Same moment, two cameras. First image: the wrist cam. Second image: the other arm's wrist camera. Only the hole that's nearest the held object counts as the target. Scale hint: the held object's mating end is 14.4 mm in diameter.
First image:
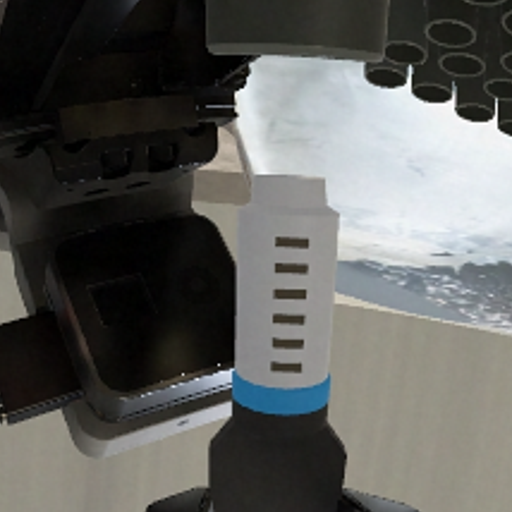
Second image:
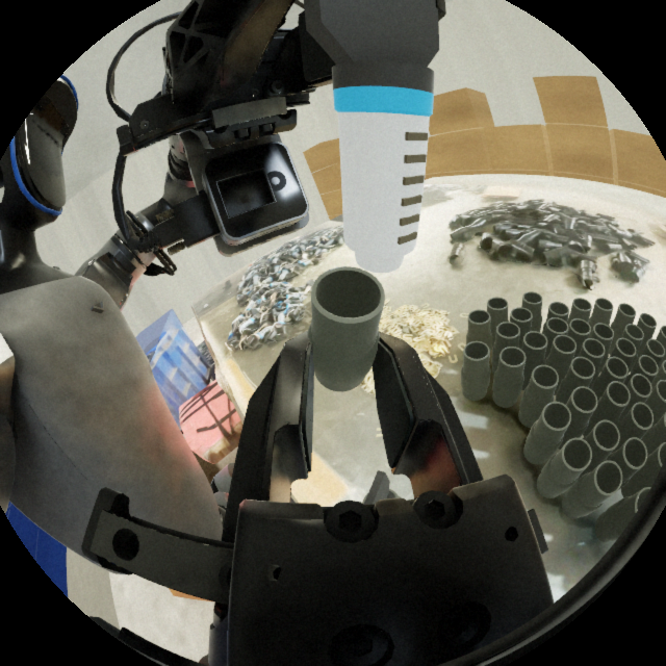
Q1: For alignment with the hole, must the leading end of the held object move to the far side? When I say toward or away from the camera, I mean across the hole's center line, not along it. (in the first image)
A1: no

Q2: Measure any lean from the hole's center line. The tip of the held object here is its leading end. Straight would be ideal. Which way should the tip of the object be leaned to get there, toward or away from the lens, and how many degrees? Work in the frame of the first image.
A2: Toward the lens, 9°

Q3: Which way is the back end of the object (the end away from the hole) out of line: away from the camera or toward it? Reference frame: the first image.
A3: Toward it
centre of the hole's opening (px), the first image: [295, 54]
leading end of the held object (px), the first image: [289, 176]
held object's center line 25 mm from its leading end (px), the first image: [283, 340]
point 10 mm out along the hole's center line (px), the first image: [293, 131]
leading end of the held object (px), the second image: [378, 259]
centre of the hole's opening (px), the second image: [348, 290]
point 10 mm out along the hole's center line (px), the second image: [351, 263]
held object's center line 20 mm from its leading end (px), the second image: [383, 166]
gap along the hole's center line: 17.6 mm
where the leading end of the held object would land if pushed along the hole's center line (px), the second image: [368, 310]
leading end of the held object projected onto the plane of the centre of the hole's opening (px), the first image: [293, 55]
